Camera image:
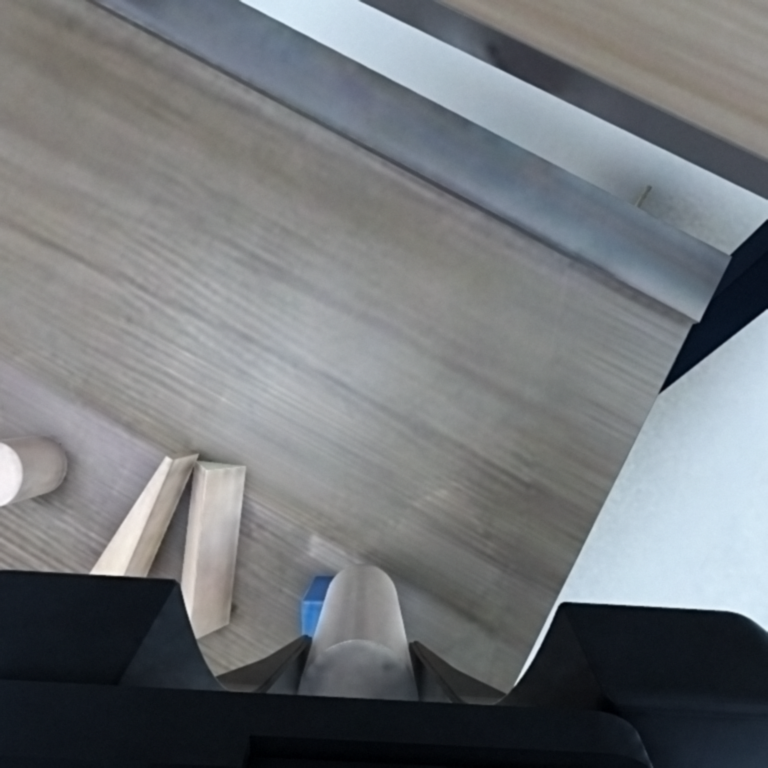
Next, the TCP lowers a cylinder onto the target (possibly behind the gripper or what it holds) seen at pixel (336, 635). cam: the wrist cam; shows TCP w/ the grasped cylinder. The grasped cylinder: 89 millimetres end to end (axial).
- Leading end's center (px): x=361, y=600
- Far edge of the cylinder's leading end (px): x=352, y=637
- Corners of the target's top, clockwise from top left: x=301, y=600, x=370, y=601, x=371, y=671, x=301, y=670
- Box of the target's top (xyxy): [301, 600, 371, 671]
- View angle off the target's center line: 26 degrees
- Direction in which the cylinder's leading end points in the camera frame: [-0.03, 0.14, 0.99]
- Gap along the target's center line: 4.7 mm
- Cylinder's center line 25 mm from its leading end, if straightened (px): x=355, y=628
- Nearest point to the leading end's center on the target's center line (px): x=334, y=641
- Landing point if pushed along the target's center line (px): x=362, y=596

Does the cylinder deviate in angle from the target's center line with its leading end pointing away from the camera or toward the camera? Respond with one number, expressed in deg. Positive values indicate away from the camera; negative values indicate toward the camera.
8

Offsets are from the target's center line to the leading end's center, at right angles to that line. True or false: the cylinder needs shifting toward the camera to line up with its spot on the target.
False

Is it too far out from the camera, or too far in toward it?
Too far in toward the camera, 18.8 mm.

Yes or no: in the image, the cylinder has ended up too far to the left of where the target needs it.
No

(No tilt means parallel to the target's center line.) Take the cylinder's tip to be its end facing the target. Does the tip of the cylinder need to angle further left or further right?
Further right

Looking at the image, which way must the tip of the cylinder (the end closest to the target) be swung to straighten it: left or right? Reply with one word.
right
